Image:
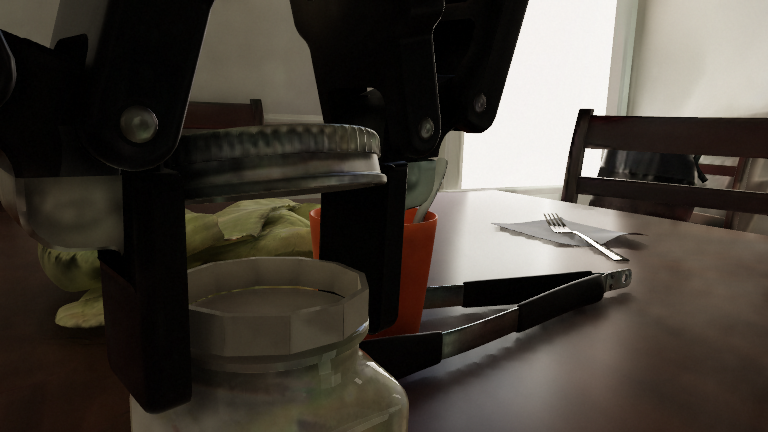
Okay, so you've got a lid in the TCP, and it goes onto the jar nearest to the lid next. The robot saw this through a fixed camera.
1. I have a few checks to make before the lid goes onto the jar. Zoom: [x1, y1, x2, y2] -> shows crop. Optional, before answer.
[40, 0, 430, 390]
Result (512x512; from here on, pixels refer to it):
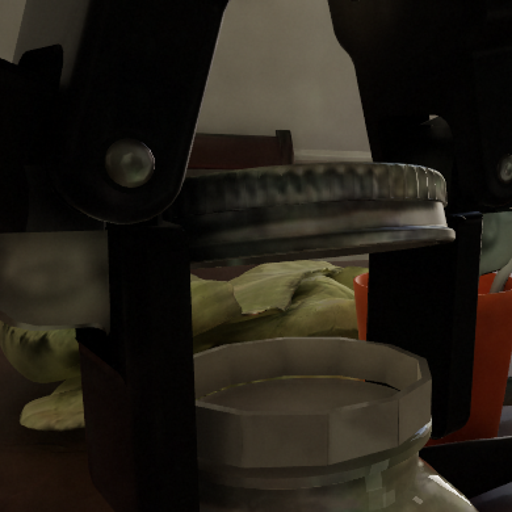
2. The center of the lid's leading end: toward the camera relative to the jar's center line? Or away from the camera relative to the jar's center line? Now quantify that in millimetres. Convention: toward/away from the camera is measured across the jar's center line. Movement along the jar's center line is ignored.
away, 0.4 mm
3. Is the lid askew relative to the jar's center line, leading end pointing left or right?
right
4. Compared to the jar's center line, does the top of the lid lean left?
yes
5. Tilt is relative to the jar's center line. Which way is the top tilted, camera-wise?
Away from the camera.
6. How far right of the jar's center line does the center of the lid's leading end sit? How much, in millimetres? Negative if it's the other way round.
0.0
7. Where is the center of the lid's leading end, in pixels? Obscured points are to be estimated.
[300, 258]
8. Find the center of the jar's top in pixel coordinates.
[301, 368]
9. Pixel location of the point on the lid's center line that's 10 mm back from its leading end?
[293, 188]
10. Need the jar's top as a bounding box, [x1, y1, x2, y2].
[160, 336, 431, 415]
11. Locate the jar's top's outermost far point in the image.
[301, 336]
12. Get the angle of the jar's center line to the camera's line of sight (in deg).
73°
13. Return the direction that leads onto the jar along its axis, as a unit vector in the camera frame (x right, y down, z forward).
[-0.03, 0.99, 0.17]
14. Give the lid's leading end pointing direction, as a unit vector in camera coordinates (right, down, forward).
[0.09, 1.00, 0.03]
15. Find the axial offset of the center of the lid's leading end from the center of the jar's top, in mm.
16.2 mm
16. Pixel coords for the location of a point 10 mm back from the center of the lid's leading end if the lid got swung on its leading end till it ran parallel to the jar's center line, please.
[300, 187]
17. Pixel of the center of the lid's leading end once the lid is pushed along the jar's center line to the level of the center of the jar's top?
[301, 367]
